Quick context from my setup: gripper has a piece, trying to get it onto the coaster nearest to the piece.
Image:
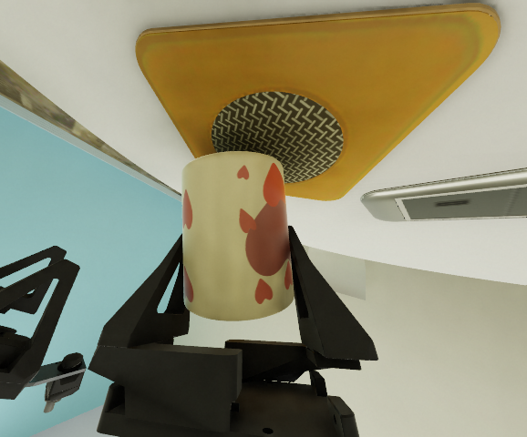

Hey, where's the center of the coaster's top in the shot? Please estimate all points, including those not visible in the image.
(270, 152)
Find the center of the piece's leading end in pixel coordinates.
(232, 172)
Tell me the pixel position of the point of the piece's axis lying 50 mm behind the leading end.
(235, 233)
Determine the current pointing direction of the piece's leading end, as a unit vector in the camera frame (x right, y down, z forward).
[-0.05, -1.00, 0.07]
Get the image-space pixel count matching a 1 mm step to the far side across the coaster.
0.8
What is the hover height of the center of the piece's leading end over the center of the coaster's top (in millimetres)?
20.9 mm
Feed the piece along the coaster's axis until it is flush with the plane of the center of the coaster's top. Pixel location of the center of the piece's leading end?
(238, 150)
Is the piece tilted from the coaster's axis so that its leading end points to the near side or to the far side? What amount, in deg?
Near side, 11°
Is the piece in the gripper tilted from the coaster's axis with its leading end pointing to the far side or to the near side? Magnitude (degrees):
Near side, 11°
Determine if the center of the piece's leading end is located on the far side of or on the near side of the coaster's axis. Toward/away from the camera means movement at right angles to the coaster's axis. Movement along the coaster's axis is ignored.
Far side
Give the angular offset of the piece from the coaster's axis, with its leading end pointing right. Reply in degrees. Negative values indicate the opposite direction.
-17
